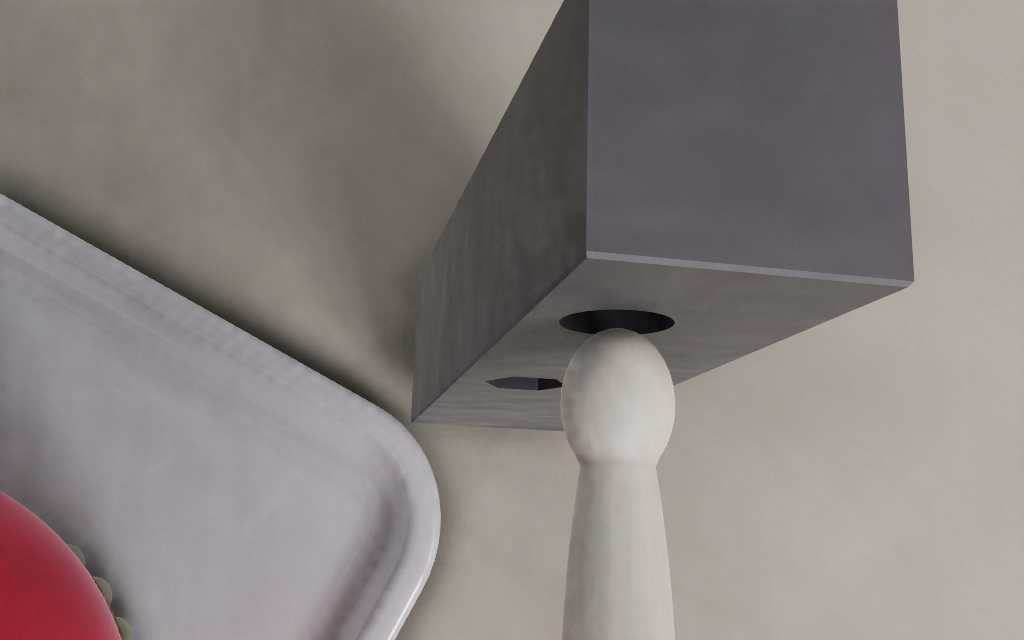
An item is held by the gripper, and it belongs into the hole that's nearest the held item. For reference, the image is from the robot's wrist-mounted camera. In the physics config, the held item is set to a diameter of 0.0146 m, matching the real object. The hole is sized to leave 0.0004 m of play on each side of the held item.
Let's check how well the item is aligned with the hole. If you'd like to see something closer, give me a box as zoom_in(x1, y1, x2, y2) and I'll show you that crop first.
zoom_in(290, 90, 840, 640)
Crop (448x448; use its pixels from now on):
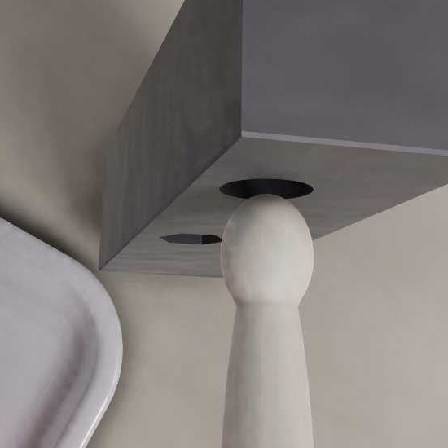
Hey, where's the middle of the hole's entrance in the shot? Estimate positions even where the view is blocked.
[265, 189]
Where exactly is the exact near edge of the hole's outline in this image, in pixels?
[266, 178]
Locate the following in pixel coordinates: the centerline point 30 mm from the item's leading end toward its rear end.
[267, 387]
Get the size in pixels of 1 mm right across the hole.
6.1
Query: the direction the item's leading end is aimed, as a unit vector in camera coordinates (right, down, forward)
[0.02, -0.97, 0.23]
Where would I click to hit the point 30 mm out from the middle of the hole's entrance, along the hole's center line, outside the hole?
[264, 377]
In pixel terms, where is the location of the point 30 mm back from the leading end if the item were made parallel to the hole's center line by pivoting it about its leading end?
[265, 387]
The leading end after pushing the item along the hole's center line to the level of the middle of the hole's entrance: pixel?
[266, 185]
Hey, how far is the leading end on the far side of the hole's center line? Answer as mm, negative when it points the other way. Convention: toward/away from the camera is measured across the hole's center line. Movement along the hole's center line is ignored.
-3
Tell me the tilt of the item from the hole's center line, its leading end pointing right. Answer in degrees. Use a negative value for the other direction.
-0.4
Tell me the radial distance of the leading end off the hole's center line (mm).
3 mm
